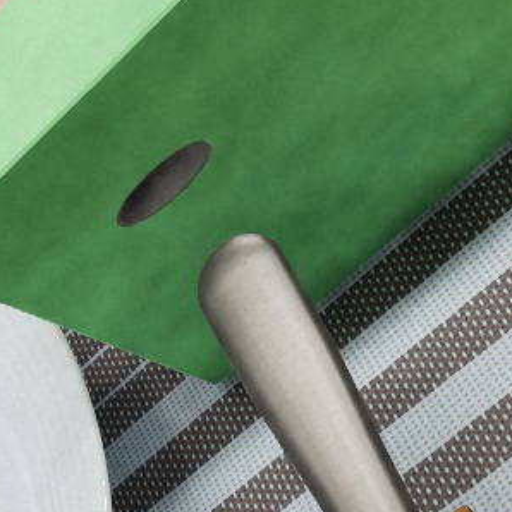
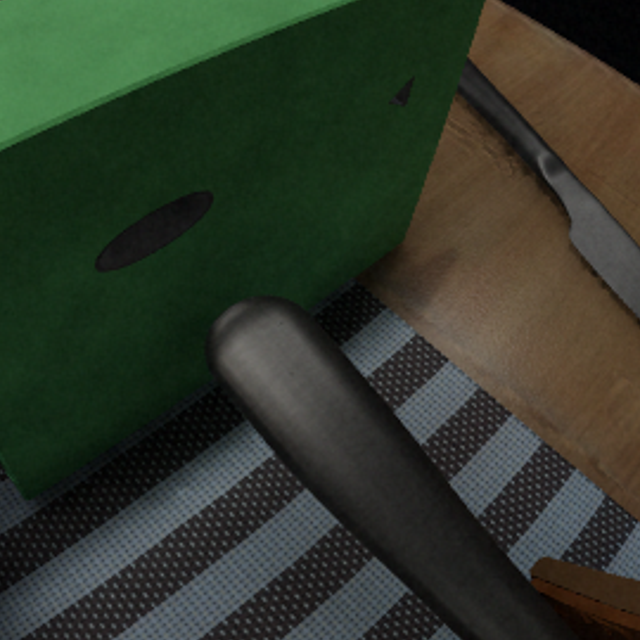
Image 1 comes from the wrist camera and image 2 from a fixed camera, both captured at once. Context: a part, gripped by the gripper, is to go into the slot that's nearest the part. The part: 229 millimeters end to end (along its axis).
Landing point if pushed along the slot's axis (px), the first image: (189, 185)
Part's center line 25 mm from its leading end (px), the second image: (329, 425)
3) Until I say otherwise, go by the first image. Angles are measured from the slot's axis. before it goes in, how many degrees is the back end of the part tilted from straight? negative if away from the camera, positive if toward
-8°
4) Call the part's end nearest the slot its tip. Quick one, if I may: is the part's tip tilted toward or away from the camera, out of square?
Toward
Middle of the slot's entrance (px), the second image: (156, 231)
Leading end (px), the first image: (221, 245)
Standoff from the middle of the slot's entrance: 16.8 mm
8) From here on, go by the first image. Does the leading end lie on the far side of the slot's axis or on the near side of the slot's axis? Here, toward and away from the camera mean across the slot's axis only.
Far side
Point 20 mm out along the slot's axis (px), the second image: (233, 309)
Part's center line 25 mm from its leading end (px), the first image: (281, 353)
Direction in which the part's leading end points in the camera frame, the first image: [-0.42, -0.79, 0.45]
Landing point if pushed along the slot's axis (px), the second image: (169, 243)
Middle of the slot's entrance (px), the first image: (163, 185)
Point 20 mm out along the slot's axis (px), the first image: (201, 258)
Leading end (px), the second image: (231, 306)
